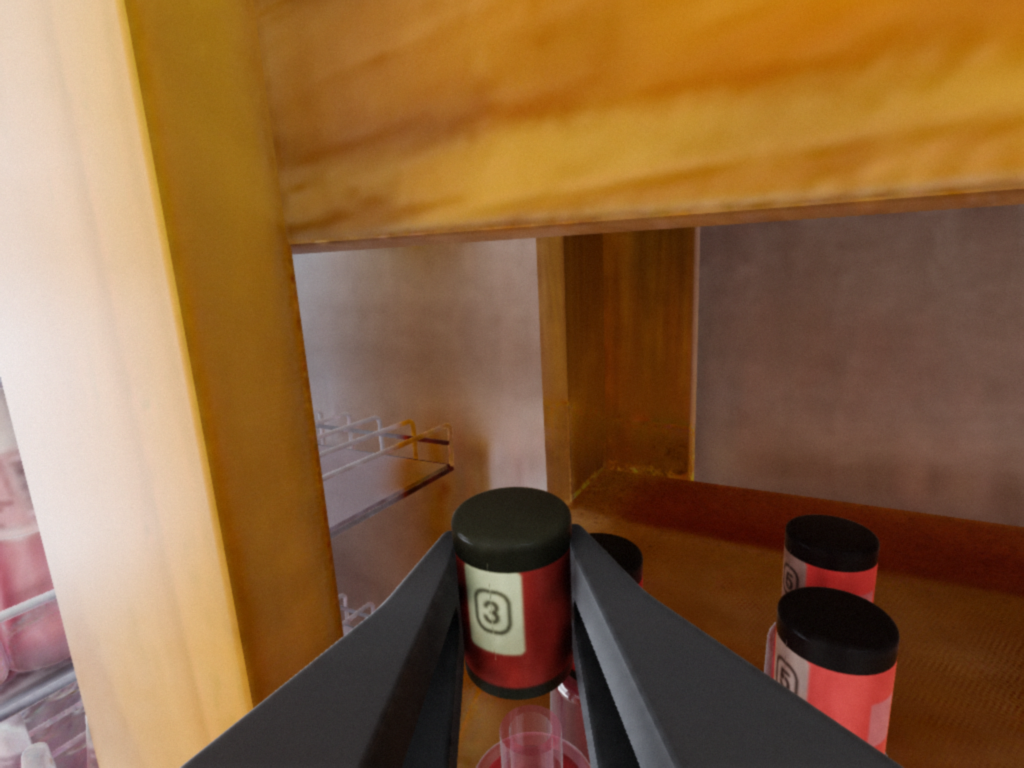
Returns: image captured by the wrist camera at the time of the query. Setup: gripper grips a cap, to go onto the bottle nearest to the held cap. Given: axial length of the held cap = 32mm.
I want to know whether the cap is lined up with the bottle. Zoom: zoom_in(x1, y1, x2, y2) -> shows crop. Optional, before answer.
zoom_in(270, 368, 670, 768)
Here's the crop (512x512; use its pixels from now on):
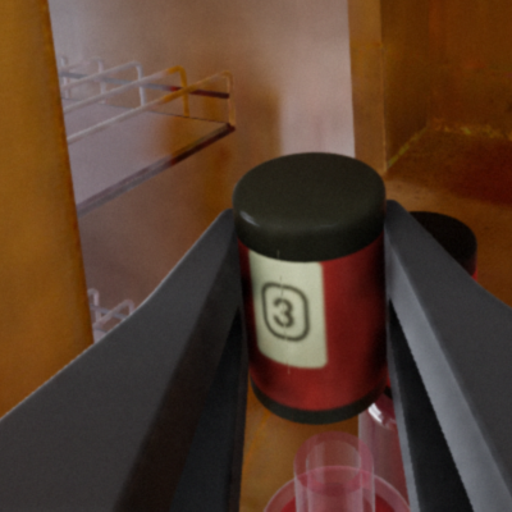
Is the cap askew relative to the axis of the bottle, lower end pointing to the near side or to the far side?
Far side
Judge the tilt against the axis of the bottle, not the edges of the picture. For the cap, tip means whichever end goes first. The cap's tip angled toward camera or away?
away
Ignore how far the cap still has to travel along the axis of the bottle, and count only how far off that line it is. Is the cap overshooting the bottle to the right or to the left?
left
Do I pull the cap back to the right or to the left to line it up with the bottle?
right
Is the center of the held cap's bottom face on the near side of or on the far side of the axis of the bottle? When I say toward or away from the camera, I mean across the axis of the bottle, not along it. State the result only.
Near side
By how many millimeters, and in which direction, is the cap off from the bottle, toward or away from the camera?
1.5 mm toward the camera
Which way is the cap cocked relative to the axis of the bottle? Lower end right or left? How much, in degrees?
0°
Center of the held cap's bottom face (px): (319, 368)
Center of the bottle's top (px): (333, 461)
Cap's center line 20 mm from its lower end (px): (312, 255)
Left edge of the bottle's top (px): (293, 463)
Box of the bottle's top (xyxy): [293, 430, 373, 496]
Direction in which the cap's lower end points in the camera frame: [0.05, 0.96, 0.27]
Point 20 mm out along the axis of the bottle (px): (328, 354)
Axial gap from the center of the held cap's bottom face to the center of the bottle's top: 18.9 mm
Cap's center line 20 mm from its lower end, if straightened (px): (313, 251)
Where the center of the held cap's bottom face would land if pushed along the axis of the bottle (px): (324, 470)
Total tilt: 3°
